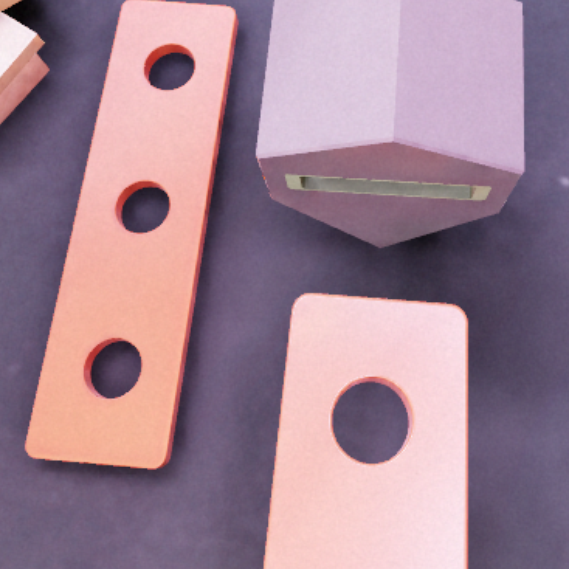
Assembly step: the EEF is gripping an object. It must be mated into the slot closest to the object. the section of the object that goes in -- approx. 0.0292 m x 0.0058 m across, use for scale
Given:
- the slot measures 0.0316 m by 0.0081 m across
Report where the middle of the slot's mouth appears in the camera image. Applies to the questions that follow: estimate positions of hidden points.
[387, 187]
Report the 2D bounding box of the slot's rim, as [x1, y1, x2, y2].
[299, 176, 477, 199]
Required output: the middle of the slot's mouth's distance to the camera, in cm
15.5 cm
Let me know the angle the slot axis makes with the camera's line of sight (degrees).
73.8°
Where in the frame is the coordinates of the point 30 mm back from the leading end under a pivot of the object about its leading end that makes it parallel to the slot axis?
[368, 500]
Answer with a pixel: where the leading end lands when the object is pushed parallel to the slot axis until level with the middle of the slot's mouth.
[386, 181]
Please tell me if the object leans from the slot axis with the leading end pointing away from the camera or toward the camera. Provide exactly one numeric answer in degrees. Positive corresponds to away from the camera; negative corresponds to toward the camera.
3.5
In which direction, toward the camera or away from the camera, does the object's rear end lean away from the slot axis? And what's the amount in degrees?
Toward, 3.5°
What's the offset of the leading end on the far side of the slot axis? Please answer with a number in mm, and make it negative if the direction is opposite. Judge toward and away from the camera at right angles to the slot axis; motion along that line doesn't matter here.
-4.1
